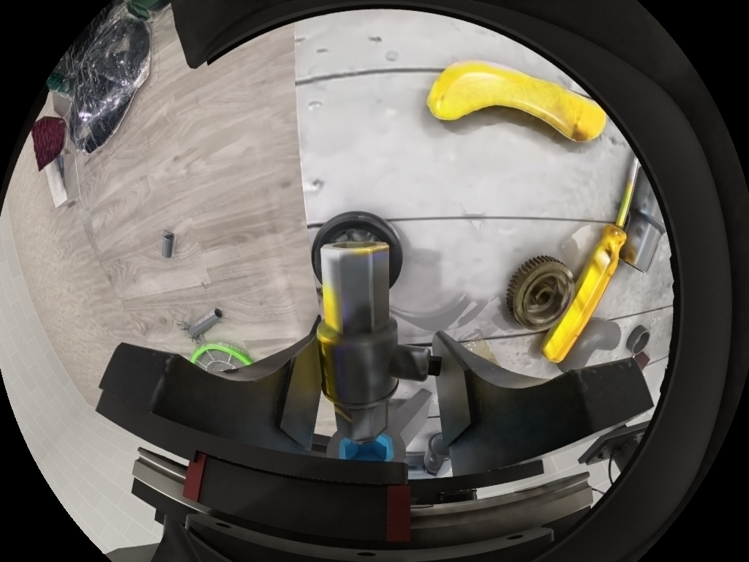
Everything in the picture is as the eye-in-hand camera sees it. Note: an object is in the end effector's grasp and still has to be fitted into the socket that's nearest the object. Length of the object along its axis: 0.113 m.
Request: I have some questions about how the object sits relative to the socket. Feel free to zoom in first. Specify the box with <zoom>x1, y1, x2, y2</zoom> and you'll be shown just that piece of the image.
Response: <zoom>240, 220, 570, 550</zoom>
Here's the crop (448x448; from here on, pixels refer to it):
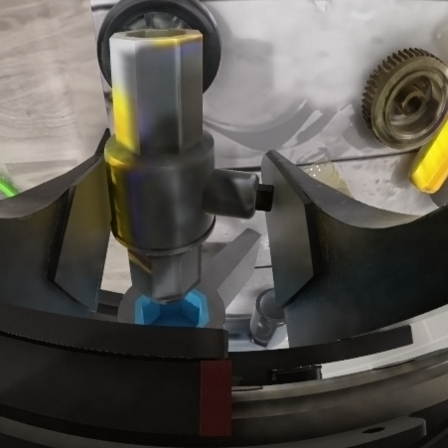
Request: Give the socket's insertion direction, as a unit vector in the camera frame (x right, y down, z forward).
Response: [-0.01, 0.93, 0.38]
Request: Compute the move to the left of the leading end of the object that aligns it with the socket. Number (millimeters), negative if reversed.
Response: -2
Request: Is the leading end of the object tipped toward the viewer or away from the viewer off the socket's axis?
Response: toward
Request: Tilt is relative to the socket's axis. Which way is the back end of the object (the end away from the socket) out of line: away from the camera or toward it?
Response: Away from the camera
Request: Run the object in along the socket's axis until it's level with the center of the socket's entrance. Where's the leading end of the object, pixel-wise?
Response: (168, 315)
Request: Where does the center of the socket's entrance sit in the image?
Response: (171, 311)
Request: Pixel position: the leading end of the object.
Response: (167, 287)
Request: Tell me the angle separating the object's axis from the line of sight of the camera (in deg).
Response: 44°
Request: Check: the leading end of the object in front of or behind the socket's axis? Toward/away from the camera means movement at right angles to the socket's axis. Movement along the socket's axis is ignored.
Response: in front
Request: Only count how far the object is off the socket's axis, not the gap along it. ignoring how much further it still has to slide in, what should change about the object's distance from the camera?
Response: make it farther
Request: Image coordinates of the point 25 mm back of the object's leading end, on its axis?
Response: (164, 247)
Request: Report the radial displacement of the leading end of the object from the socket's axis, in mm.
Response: 3 mm
